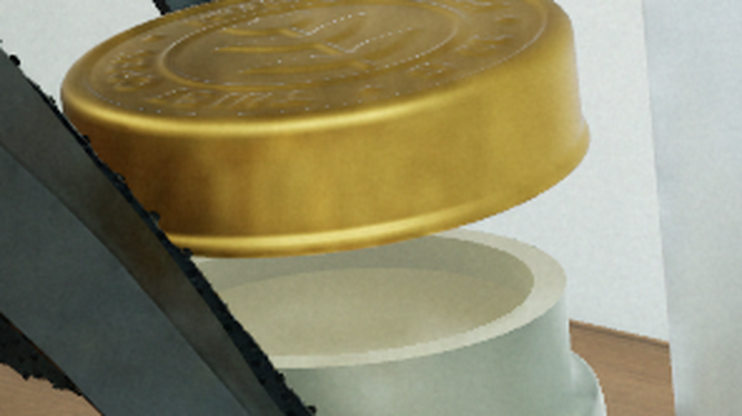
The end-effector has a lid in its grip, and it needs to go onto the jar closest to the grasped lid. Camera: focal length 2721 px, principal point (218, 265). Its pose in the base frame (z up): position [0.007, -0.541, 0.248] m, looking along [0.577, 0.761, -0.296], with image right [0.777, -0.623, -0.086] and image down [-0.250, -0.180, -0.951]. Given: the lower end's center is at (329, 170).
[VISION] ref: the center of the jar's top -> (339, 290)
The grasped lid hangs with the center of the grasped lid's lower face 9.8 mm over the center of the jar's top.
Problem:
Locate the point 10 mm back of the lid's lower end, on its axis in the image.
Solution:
(313, 46)
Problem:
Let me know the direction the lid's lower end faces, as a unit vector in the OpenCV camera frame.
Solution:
[0.13, 0.93, 0.33]
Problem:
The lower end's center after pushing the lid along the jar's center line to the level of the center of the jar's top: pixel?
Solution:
(338, 290)
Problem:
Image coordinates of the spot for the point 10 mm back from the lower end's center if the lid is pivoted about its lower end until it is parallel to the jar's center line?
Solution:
(319, 44)
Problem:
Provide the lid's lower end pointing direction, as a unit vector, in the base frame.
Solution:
[0.06, 0.00, -1.00]
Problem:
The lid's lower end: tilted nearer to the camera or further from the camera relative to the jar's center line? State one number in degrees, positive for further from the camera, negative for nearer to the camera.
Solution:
2
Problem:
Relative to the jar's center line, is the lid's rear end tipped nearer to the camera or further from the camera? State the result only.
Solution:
nearer
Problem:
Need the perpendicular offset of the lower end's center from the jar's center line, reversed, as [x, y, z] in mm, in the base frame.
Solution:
[0.1, 0.0, 0.0]
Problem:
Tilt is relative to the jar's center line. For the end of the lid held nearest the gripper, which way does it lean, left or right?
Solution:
left
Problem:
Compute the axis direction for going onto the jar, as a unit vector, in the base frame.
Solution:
[0.00, 0.00, -1.00]
